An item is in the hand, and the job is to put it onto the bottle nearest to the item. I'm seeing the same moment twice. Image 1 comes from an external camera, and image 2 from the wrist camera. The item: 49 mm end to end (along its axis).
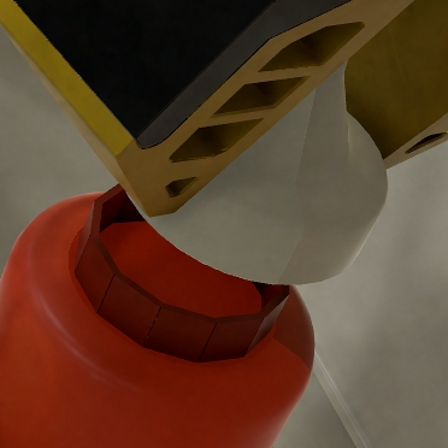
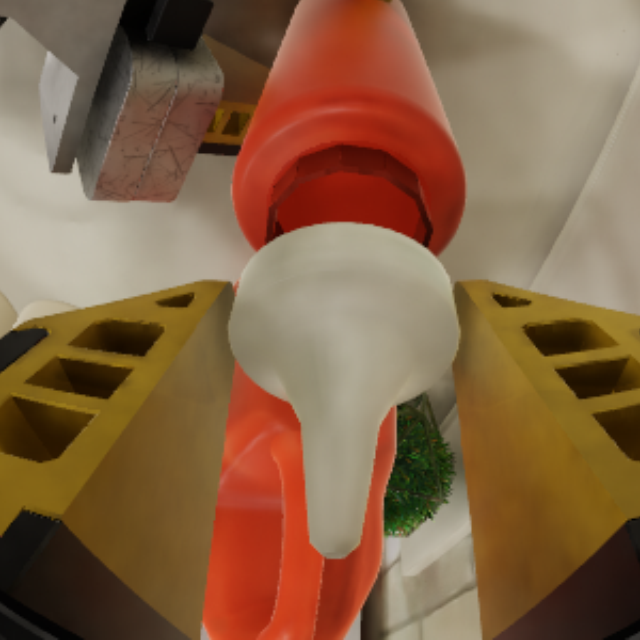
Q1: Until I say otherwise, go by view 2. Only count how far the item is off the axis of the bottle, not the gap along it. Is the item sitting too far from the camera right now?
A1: Yes

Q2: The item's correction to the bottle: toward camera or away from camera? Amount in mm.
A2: Toward camera, 4.5 mm.

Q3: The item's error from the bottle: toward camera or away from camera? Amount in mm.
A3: Away from camera, 4.5 mm.
